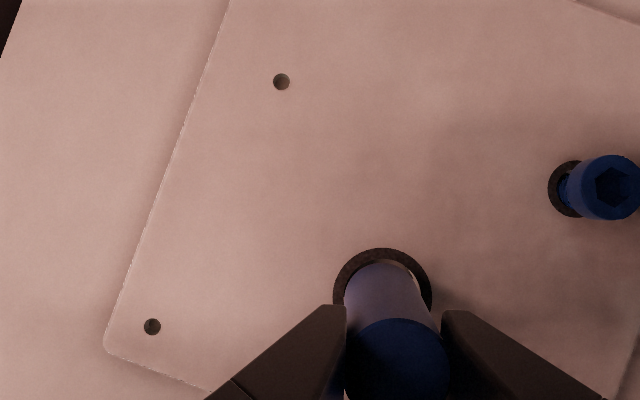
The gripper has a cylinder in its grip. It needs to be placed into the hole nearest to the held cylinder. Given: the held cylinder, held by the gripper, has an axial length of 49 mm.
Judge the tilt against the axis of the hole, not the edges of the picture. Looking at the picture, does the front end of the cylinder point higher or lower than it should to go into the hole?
higher
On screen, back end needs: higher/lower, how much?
Higher, 5°
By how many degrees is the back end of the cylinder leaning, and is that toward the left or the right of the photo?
2°, toward the left.
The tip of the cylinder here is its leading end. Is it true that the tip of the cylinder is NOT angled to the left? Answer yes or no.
yes
